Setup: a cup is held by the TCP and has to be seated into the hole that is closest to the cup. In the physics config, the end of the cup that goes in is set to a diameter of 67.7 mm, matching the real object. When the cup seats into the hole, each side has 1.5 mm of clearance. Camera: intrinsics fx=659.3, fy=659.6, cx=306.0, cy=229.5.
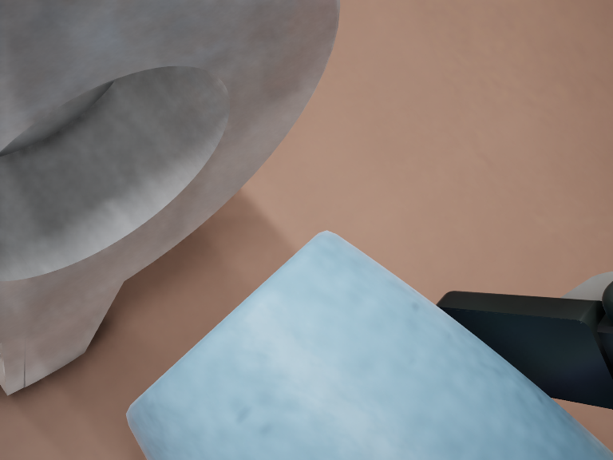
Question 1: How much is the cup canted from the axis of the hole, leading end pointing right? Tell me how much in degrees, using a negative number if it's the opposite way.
-5

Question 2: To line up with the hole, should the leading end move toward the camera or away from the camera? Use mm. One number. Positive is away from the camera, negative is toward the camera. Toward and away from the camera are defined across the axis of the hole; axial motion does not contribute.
13

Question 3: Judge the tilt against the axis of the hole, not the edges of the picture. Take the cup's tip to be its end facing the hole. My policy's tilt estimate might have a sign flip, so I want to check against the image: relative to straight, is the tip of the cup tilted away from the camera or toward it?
The tip is tilted toward the camera.
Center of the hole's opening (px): [104, 182]
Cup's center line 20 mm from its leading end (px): [295, 391]
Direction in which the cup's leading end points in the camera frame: [-0.68, -0.74, 0.02]
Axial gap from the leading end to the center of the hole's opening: 45 mm
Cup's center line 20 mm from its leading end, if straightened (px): [289, 398]
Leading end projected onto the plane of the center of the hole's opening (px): [101, 151]
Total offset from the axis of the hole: 14 mm
